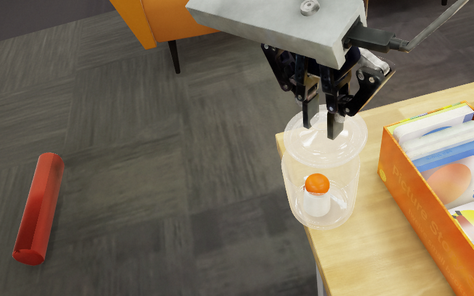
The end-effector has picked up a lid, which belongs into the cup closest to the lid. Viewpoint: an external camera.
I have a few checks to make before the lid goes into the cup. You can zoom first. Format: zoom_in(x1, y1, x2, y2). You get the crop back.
zoom_in(260, 80, 400, 220)
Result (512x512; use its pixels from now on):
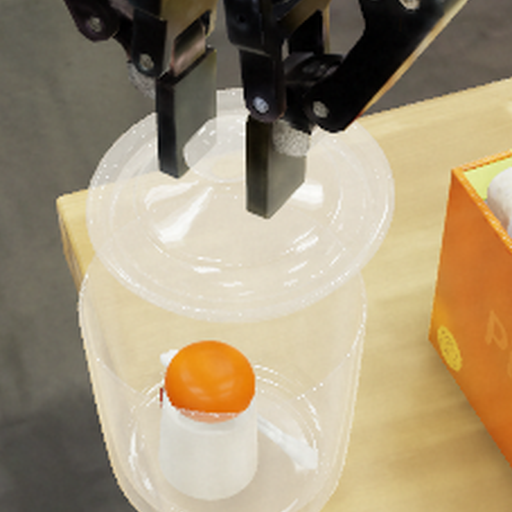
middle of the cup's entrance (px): (219, 298)
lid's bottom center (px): (238, 217)
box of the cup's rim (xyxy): [83, 197, 362, 411]
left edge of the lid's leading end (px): (106, 227)
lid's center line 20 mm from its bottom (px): (233, 175)
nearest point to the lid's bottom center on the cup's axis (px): (218, 267)
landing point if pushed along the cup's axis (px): (239, 250)

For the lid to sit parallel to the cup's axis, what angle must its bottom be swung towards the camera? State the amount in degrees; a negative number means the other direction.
1

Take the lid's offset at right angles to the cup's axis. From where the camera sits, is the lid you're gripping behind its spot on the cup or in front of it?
Behind

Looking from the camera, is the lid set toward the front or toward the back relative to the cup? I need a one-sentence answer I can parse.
It is set toward the back.

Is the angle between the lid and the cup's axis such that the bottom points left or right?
right

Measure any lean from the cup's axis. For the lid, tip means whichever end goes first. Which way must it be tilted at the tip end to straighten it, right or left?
left
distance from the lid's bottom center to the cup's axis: 20.9 mm
